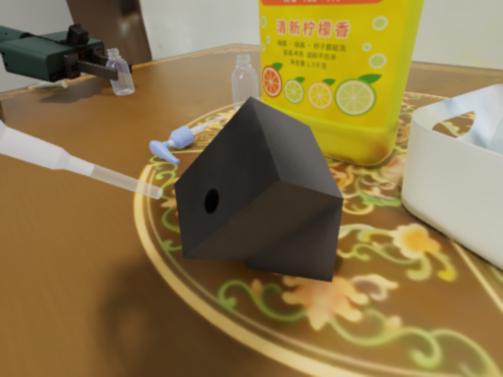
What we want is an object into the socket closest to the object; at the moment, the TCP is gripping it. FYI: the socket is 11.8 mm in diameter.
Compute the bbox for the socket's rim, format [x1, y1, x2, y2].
[204, 189, 218, 213]
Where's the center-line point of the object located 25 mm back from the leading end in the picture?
(97, 172)
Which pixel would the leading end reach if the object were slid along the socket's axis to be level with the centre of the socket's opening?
(214, 203)
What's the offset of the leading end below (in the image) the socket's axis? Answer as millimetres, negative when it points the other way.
1
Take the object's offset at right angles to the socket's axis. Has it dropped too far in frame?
Yes
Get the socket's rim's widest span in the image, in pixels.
24
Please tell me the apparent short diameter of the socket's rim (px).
13
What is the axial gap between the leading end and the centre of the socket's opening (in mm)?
28
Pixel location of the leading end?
(159, 193)
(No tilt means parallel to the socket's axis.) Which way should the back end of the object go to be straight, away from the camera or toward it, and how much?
Away from the camera, 2.6 degrees.
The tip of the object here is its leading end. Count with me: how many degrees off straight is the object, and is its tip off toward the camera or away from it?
2.6 degrees, away from the camera.
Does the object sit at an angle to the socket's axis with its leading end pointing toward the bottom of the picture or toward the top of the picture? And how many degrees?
8.3 degrees down
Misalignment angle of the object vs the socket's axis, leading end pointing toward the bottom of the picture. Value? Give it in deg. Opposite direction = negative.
8.3
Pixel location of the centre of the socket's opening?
(211, 201)
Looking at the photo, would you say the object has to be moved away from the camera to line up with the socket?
Yes
